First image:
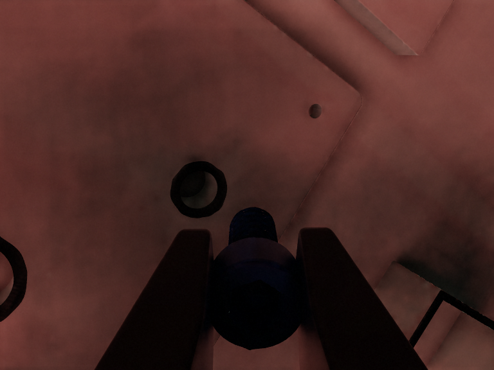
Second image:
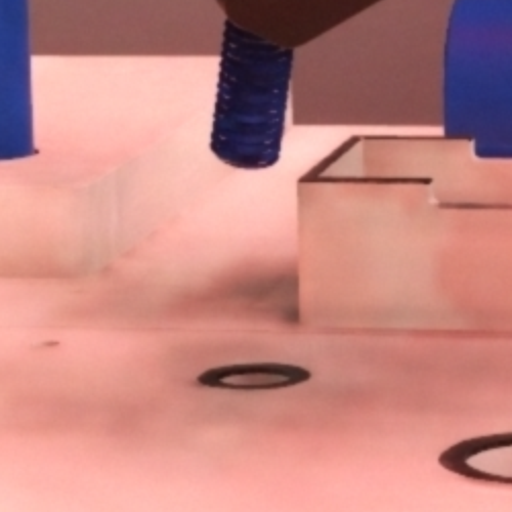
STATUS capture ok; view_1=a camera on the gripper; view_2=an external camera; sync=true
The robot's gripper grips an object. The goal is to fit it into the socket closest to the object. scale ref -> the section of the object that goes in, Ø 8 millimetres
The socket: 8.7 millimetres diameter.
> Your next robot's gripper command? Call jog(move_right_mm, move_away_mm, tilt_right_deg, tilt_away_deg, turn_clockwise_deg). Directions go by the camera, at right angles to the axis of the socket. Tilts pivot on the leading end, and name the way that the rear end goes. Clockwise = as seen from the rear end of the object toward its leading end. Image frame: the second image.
jog(0.5, -2.4, -8, 20, 0)

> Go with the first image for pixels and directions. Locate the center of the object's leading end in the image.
(252, 227)

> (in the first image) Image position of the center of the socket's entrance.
(199, 190)

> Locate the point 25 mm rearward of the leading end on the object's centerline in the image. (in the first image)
(255, 295)

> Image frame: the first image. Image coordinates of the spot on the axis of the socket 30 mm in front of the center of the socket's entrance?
(249, 236)

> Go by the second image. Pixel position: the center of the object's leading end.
(244, 153)

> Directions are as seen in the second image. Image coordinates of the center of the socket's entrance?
(254, 376)

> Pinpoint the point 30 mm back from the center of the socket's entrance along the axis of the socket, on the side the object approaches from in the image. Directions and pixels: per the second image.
(248, 115)

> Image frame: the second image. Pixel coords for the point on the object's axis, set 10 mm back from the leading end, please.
(254, 74)

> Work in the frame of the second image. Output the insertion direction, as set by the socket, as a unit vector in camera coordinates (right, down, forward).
[0.03, 0.97, 0.26]

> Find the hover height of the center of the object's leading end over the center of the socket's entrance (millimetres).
25.4 mm

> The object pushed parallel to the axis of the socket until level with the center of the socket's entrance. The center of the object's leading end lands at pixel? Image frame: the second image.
(249, 371)

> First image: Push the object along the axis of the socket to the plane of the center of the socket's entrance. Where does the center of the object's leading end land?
(210, 190)

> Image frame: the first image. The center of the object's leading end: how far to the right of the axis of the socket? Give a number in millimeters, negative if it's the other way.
+2.5

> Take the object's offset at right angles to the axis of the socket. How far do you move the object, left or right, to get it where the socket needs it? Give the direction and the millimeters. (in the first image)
2.5 mm left
